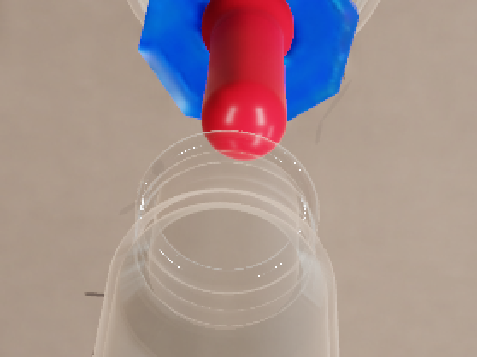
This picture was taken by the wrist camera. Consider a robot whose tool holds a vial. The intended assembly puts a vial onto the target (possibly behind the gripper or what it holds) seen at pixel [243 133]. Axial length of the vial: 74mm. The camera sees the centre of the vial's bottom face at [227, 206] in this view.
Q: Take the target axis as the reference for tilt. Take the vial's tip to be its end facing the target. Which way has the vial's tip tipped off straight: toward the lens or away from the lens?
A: Toward the lens, by 3°.
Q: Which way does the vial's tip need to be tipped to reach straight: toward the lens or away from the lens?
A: Away from the lens, by 3°.
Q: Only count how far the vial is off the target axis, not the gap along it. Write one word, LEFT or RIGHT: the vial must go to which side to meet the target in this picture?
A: RIGHT
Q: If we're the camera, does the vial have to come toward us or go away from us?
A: away from us
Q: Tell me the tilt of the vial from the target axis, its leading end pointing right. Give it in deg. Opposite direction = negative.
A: 0
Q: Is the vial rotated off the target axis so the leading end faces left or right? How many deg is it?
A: 0°
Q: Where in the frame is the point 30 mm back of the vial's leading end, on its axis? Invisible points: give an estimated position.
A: [217, 348]
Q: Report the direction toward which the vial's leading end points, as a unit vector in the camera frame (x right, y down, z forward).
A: [0.01, -0.47, 0.88]
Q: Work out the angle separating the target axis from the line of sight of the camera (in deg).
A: 25°
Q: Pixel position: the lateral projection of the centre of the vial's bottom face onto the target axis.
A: [239, 227]
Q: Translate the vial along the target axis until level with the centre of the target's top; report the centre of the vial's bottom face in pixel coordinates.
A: [232, 115]
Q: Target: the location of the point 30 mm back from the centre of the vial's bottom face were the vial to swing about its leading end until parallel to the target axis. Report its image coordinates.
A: [220, 335]
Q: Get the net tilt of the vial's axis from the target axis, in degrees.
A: 3°
